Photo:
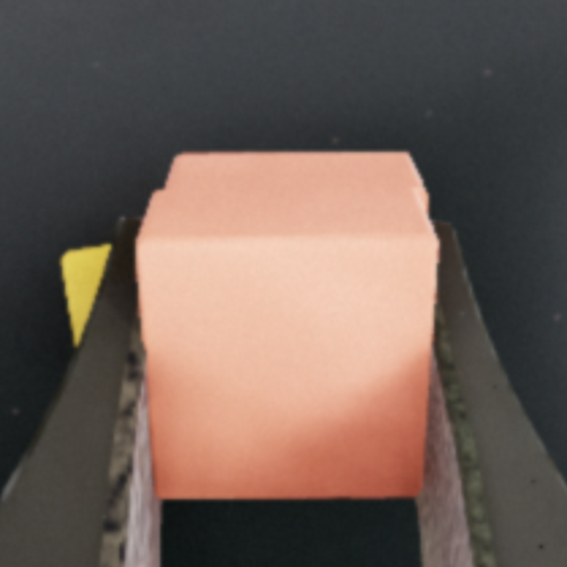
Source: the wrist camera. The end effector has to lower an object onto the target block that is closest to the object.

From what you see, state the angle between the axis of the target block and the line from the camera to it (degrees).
5

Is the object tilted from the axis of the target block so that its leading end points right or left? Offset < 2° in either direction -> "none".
Right

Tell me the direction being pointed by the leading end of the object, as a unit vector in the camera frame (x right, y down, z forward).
[0.00, -0.41, 0.91]

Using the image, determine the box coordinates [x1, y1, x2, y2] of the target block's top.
[57, 214, 322, 472]

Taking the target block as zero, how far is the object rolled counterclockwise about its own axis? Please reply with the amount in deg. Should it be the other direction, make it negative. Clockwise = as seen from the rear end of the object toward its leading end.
-8

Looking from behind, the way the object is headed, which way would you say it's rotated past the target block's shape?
Clockwise.

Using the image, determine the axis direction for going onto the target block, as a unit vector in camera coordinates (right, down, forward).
[-0.07, -0.03, 1.00]

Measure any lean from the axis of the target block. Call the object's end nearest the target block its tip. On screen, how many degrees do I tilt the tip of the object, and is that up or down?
23°, down

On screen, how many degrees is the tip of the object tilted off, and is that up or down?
23°, up

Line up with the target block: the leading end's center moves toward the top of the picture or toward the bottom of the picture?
Down

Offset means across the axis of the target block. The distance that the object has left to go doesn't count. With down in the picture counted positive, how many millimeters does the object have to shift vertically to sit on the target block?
12 mm

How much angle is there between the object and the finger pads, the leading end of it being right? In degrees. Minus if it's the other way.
-1

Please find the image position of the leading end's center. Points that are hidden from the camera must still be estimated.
(292, 266)

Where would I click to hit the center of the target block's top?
(191, 343)

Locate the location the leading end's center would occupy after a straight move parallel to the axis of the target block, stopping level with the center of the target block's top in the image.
(286, 266)

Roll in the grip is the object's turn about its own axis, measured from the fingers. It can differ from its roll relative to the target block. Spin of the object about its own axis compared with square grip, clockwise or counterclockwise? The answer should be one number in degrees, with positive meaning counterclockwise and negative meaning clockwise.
+1

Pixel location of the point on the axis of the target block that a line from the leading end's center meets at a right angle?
(191, 348)
